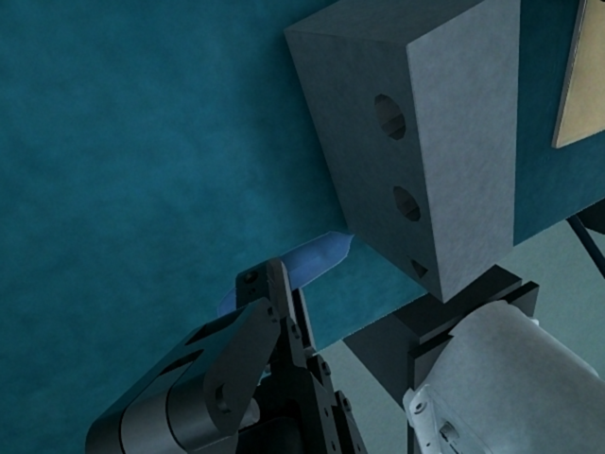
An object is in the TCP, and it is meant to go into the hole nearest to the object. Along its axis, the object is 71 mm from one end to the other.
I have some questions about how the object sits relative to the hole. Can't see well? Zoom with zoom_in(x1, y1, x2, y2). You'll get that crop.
zoom_in(260, 110, 460, 310)
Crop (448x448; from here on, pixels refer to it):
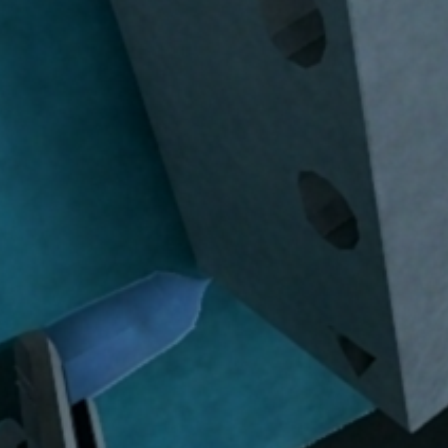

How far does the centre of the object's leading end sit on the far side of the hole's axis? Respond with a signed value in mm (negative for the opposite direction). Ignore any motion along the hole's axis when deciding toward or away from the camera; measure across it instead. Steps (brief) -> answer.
Leading end at [212, 277], hole at [326, 211]
Gap along the axis ≈ 26.3 mm
Pushed straight in, it lands at [312, 209]
Its miss has a component of 9.8 px to the far side
Scale that way ≈ 2.22 px/mm
Offset = 9.8 / 2.22 = 4.4 mm
Answer: 4.4

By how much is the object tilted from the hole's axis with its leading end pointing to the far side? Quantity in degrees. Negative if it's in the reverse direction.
-11

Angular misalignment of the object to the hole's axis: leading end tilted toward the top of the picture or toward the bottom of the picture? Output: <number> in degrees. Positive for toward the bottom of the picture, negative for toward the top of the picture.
4

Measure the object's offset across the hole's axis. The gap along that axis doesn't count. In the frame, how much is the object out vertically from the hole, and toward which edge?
1.8 mm, toward the top edge
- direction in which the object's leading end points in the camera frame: [0.86, -0.50, 0.02]
